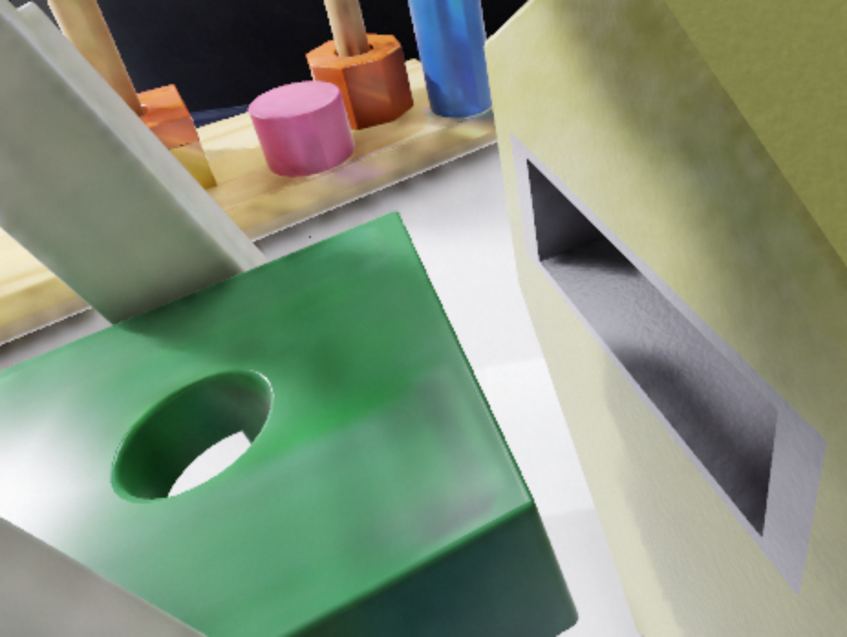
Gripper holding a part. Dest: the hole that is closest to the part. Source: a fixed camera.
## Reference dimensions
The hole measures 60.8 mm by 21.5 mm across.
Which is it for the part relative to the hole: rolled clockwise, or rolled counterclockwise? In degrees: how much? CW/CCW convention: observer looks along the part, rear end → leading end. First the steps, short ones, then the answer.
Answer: Across its leading end, its midline runs from (447, 315) to (491, 424)
Matched to the hole, that would run from (448, 317) to (490, 421)
So it's rolled about 3° counterclockwise
Answer: counterclockwise, 3 degrees

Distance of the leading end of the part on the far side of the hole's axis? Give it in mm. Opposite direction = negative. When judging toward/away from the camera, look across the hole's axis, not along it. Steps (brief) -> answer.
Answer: Leading end at (470, 373), hole at (623, 313)
Gap along the axis ≈ 22.4 mm
Pushed straight in, it lands at (621, 311)
Its miss has a component of 0.3 px away from the camera
Scale that way ≈ 2.58 px/mm
Offset = 0.3 / 2.58 = 0.1 mm
Answer: +0.1

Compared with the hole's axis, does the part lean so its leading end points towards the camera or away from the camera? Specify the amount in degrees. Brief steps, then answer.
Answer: If it were straight, the part would be seen about 82° from end-on
It's seen about 89° from end-on
Its rear end leans 89 - 82 = 7° away from the camera, so its leading end points towards the camera
Answer: towards, 7 degrees
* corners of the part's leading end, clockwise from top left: (397, 208), (537, 505), (583, 623), (436, 305)
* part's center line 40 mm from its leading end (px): (147, 527)
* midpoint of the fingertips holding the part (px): (286, 537)
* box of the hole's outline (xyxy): [526, 156, 777, 538]
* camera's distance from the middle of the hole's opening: 10.1 cm
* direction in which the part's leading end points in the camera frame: [0.89, -0.38, 0.24]
